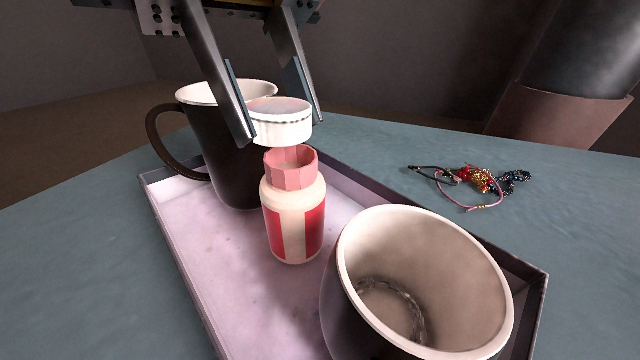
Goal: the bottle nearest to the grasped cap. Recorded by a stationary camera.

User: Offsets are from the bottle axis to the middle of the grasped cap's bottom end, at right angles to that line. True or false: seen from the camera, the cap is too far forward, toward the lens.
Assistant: False
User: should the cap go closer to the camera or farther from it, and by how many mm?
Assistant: closer to the camera, 11.3 mm
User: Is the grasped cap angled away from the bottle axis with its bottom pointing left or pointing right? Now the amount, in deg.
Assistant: 1° left
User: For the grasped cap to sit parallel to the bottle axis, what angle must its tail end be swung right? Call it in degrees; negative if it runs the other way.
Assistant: -1
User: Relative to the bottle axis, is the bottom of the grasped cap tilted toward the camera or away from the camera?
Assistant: toward
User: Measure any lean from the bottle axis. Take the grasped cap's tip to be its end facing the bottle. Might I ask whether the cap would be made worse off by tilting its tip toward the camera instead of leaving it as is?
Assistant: Yes
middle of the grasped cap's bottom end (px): (280, 134)
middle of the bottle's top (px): (290, 155)
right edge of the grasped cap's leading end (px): (311, 132)
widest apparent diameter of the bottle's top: 54 px
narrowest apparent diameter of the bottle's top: 27 px
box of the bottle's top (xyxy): [263, 142, 317, 170]
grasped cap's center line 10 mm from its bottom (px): (279, 119)
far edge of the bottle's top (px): (289, 142)
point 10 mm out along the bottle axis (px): (289, 141)
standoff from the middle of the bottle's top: 9.9 mm
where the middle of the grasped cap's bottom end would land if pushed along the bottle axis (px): (281, 147)
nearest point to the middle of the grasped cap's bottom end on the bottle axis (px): (289, 141)
